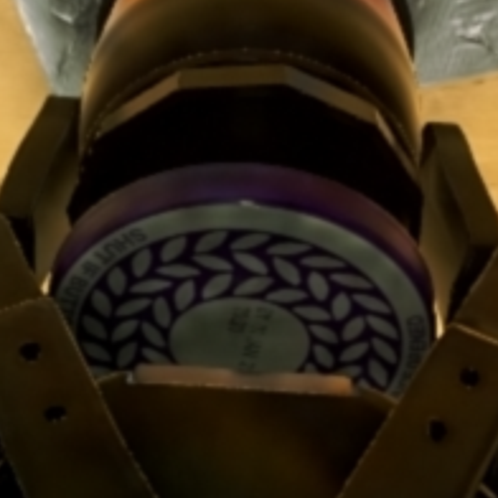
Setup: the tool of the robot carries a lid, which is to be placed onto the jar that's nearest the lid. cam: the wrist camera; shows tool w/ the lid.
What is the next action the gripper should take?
Shift the lid 14.1 mm closer to the camera. Then guide it straight on.
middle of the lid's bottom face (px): [240, 317]
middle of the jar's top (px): [245, 240]
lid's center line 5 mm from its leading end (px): [239, 339]
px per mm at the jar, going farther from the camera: 4.5
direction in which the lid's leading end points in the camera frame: [0.03, -0.58, 0.82]
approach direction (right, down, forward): [0.03, -0.58, 0.81]
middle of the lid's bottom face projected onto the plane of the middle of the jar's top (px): [241, 299]
